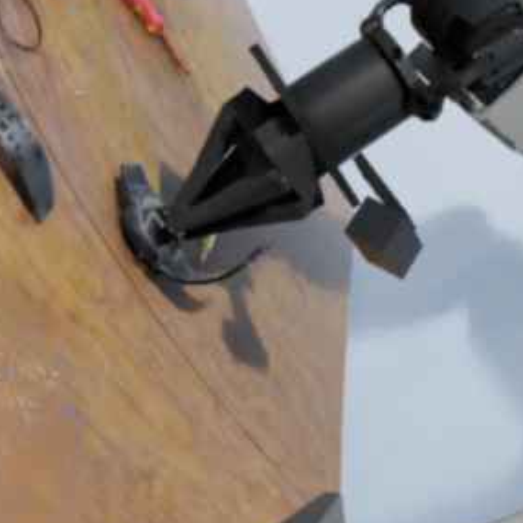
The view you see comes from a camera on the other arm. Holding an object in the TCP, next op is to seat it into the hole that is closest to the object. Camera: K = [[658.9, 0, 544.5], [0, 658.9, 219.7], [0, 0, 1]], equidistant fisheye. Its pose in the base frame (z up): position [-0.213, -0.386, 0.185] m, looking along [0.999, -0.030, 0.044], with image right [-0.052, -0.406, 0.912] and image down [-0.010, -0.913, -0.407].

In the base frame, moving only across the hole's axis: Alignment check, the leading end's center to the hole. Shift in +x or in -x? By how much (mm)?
Unclear from this view: probably between 4 mm -x and 6 mm +x. A closer look or another angle would help.
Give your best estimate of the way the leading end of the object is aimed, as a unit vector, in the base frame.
[-0.13, -0.03, -0.99]
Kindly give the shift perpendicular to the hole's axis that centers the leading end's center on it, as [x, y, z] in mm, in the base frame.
[-1.3, 4.0, 0.0]
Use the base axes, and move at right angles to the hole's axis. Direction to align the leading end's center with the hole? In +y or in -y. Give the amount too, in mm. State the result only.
+y, 4 mm
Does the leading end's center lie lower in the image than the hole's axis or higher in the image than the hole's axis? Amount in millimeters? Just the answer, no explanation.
Lower, 4 mm
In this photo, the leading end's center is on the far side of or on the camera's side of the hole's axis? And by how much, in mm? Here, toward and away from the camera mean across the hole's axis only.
Hard to tell from this view: probably between 5 mm to the camera's side and 6 mm to the far side. I'd look again from closer, or from another side.
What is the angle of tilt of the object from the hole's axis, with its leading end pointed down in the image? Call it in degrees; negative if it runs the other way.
0
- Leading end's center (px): [172, 226]
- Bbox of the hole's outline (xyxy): [141, 197, 177, 253]
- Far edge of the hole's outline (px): [171, 219]
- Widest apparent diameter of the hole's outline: 60 px
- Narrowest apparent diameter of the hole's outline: 27 px
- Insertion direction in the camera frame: [-0.91, 0.41, -0.04]
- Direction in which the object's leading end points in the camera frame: [-0.88, 0.44, -0.17]
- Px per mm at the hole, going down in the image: 1.7
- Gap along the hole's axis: 7 mm
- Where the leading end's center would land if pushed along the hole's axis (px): [163, 231]
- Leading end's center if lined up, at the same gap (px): [169, 220]
